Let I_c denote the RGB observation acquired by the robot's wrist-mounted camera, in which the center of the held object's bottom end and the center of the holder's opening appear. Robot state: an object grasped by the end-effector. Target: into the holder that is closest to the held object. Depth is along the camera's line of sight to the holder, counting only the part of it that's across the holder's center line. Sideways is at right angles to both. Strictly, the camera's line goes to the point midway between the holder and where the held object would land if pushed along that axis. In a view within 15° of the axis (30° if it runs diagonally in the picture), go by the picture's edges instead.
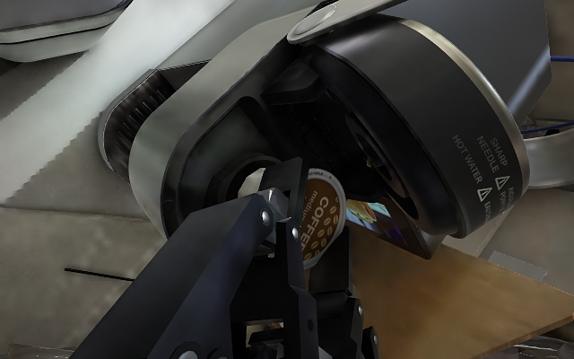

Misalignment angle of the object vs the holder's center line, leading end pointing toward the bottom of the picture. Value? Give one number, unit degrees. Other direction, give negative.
0
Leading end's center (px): [263, 197]
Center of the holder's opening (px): [260, 196]
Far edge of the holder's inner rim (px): [286, 210]
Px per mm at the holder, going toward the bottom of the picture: 1.6
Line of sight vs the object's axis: 34°
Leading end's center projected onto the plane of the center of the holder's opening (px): [260, 196]
